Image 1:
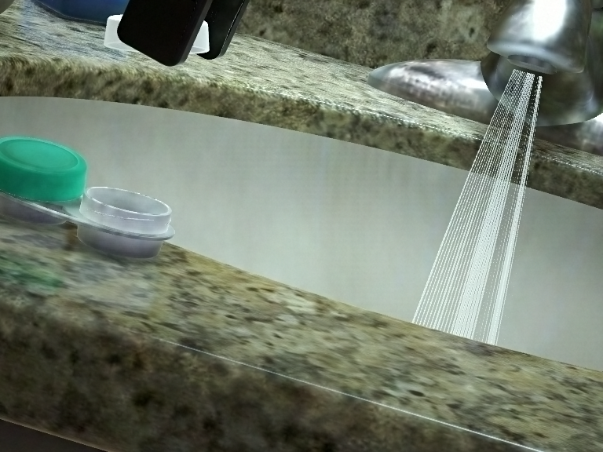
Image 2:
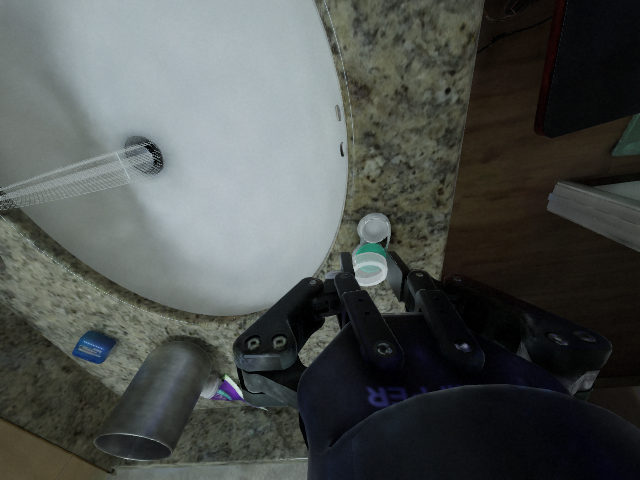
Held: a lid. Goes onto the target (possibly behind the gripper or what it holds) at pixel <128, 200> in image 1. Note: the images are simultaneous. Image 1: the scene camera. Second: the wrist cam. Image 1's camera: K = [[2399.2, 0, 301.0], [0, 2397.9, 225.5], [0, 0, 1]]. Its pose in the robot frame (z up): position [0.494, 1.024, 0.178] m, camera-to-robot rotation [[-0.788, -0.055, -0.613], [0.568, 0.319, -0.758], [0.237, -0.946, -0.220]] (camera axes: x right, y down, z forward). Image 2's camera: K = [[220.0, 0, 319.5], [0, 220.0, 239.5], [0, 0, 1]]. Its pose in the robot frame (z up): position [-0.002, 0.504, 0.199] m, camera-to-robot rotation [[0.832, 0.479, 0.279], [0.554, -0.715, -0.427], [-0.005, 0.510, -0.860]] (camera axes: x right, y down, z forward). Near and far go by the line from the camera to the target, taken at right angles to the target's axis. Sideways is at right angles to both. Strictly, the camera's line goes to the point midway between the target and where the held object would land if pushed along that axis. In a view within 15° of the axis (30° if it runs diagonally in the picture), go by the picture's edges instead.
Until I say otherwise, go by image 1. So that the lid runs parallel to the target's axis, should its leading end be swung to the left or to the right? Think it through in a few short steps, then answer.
Leading end at (156,48)
10 mm back along its center line: (158,15)
If it were straight, that would be at (163,16)
The difference has a component of 5.9 px to the left
At about 3.34 px/mm, that's 5.9 / 3.34 = 1.8 mm
Its back end leans asin(1.8 / 10) = 10° that way, so its leading end points to the right
So: left
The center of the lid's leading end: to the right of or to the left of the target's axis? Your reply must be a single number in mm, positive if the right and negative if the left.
-2.1
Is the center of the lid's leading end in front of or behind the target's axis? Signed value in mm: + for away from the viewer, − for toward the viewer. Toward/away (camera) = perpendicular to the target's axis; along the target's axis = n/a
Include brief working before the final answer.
Image 1: leading end at (156,48), target at (128,200)
Image 2: leading end at (366,266), target at (375,231)
Let g be the gap along the axis, d the offset away from image 1's camera, and s the offset to the right in image 1
s ≈ -2.1 mm
In image 1 it looks 46.6 mm out along the axis: 0.97 g + 0.23 d = 46.6
In image 2 it looks -17.0 mm across the axis (right is positive): -1.0 d + 0.1 s = -17.0
Solving: g = 44.1 mm, d = 16.8 mm
So: 16.8
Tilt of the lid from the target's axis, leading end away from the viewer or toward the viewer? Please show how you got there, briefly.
If it were straight, the lid would be seen about 81° from end-on
It's seen about 84° from end-on
Its back end leans 84 - 81 = 3° away from the viewer, so its leading end points toward the viewer
So: toward
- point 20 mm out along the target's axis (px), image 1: (143,136)
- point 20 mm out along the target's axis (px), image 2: (379,241)
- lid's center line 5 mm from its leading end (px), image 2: (367,271)
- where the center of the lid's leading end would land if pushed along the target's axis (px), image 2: (358,238)
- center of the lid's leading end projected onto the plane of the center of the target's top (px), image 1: (124,186)
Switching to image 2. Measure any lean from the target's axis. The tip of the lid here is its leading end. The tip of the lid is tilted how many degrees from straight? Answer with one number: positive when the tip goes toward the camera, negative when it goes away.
+10°
